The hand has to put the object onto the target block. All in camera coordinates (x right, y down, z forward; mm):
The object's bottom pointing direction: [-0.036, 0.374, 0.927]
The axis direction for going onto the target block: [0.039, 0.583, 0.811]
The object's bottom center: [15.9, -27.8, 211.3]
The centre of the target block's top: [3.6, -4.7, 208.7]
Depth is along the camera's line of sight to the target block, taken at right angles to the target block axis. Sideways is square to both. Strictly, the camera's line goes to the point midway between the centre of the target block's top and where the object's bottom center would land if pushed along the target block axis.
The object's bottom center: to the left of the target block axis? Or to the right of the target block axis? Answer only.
right
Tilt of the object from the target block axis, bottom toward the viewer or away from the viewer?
away
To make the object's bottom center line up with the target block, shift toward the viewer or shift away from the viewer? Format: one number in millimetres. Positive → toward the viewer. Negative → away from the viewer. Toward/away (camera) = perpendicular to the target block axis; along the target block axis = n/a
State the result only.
21
